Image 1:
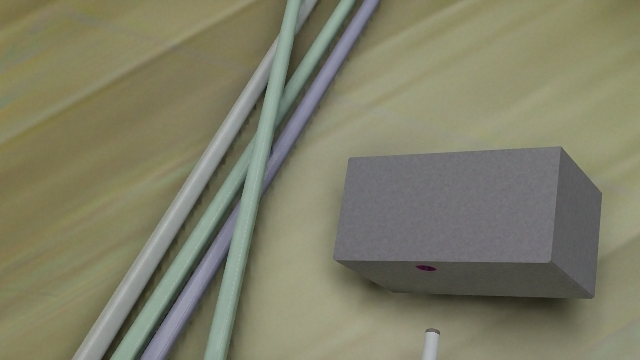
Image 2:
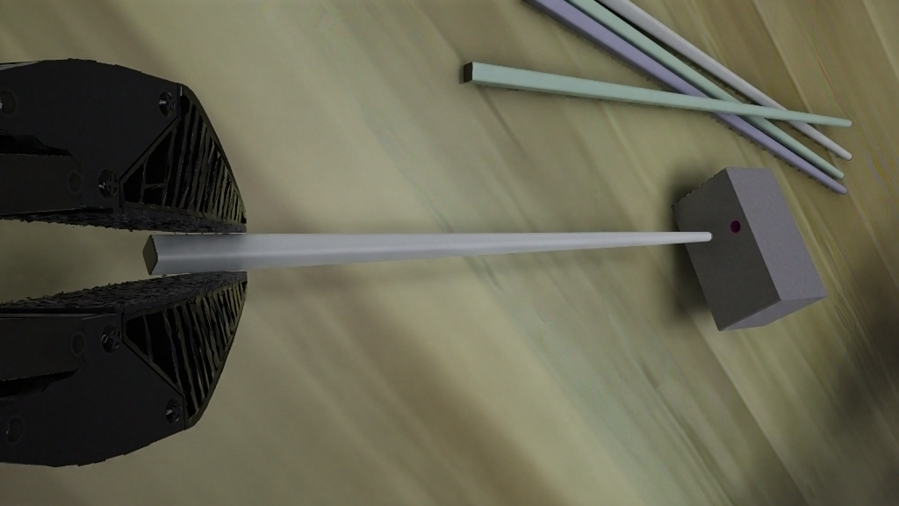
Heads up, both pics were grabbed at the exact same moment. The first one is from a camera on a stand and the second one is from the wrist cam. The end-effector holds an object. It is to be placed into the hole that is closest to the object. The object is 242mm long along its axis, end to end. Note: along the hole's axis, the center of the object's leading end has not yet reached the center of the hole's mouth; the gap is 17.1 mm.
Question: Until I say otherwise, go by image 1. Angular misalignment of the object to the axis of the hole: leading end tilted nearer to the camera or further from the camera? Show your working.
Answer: If it were straight, the object would be seen about 80° from end-on
It's seen about 69° from end-on
Its rear end leans 80 - 69 = 11° nearer to the camera, so its leading end points further from the camera
Answer: further
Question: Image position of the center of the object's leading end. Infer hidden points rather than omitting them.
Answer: [433, 330]
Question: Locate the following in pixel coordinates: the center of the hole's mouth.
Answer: [426, 268]
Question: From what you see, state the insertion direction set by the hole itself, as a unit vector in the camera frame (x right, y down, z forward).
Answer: [0.16, -0.94, 0.31]
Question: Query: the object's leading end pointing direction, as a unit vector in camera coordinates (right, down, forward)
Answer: [0.17, -0.86, 0.47]
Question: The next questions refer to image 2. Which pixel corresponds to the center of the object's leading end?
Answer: [708, 236]
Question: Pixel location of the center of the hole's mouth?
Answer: [735, 226]
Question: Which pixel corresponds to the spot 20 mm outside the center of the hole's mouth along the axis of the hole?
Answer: [704, 227]
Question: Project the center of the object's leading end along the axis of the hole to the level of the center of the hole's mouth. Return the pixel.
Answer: [735, 235]
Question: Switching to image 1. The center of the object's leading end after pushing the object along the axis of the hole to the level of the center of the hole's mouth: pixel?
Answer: [440, 270]
